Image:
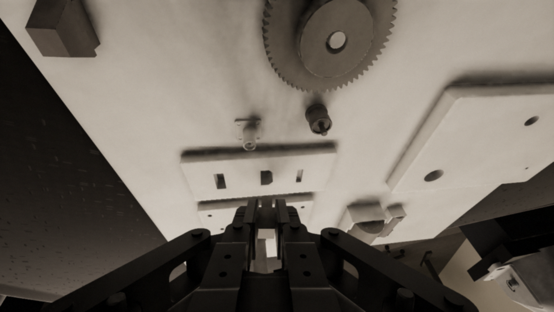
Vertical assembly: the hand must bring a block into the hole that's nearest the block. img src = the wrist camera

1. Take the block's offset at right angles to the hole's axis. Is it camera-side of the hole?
No.

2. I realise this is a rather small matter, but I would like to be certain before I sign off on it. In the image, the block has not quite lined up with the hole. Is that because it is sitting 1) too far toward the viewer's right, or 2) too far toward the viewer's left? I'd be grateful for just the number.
2

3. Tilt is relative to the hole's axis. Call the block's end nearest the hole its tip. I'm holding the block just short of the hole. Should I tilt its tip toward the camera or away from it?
Away from the camera.

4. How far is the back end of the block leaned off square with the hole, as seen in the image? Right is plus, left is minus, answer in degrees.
-6.5°
